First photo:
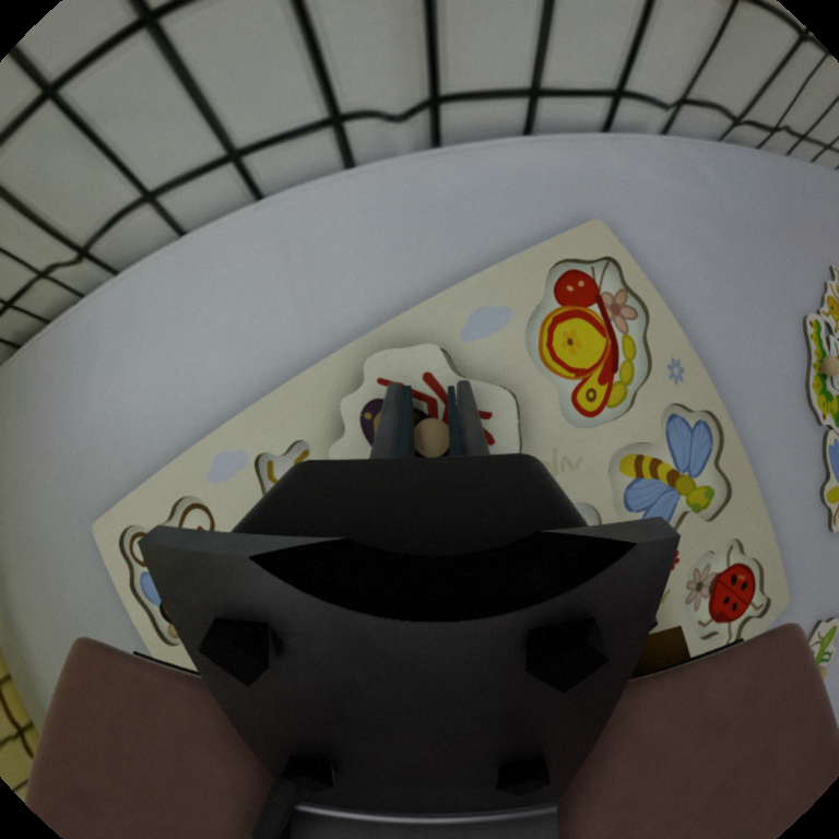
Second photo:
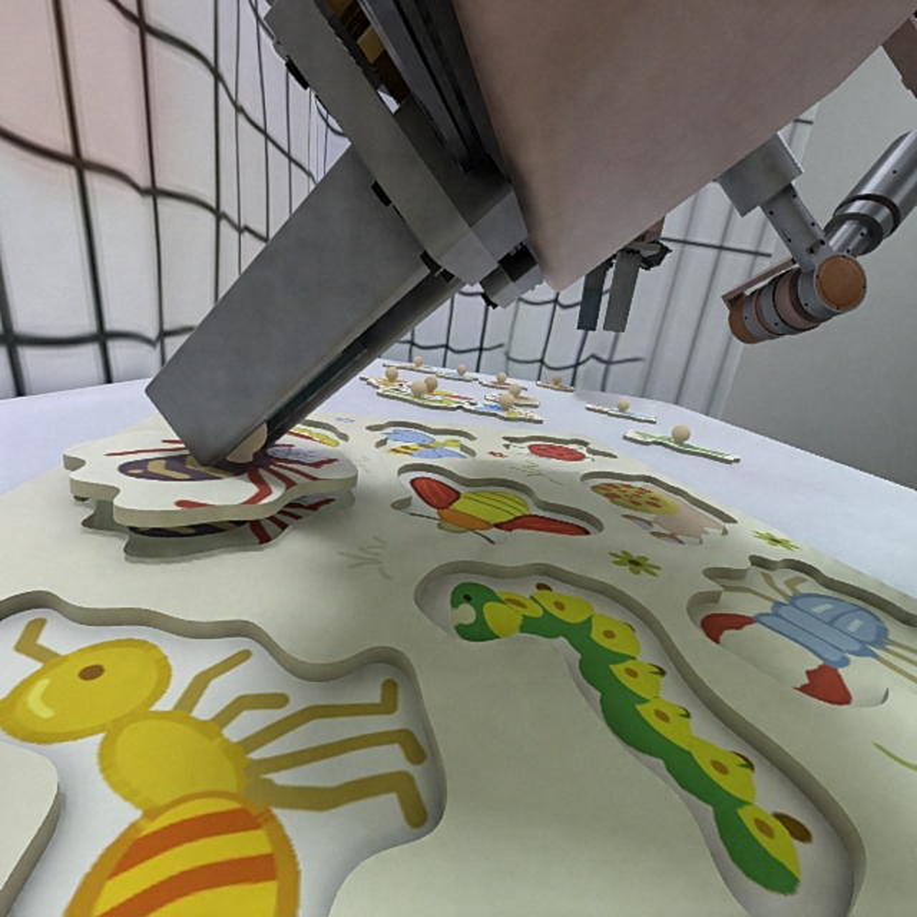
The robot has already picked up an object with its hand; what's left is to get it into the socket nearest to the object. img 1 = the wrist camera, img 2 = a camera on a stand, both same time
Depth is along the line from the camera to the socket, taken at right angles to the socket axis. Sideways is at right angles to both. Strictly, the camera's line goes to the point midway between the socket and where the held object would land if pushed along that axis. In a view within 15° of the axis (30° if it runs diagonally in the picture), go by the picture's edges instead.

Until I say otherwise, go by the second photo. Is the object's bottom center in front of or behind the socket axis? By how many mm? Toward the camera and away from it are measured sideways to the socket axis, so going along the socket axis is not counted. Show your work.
Bottom at [228, 472], socket at [231, 495]
Gap along the axis ≈ 7.7 mm
Pushed straight in, it lands at [228, 500]
Its miss has a component of 5.4 px toward the viewer
Scale that way ≈ 1.47 px/mm
Offset = 5.4 / 1.47 = 3.7 mm
Final answer: in front, 3.7 mm
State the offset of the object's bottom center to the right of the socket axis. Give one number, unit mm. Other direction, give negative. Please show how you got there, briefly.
Bottom at [228, 472], socket at [231, 495]
Gap along the axis ≈ 7.7 mm
Pushed straight in, it lands at [228, 500]
Its miss has a component of 2.9 px to the left
Scale that way ≈ 4.28 px/mm
Offset = 2.9 / 4.28 = 0.7 mm
Final answer: -0.7
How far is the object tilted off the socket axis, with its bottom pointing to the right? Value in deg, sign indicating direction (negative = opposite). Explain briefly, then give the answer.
Bottom at [228, 472]
10 mm back along its center line: [230, 434]
If it were straight, that would be at [228, 434]
The difference has a component of 1.5 px to the right
At about 4.53 px/mm, that's 1.5 / 4.53 = 0.3 mm
Its upper end leans asin(0.3 / 10) = 2° that way, so its bottom points to the left
Final answer: -2
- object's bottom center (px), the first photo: [424, 436]
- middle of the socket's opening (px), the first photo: [434, 432]
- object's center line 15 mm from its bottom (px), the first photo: [423, 434]
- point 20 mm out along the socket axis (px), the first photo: [432, 428]
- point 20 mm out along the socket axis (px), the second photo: [231, 422]
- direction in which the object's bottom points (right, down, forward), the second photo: [-0.17, 0.95, 0.26]
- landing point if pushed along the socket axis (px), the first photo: [425, 438]
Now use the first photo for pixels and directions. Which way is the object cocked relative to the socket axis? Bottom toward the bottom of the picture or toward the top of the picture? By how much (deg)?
up, 1°
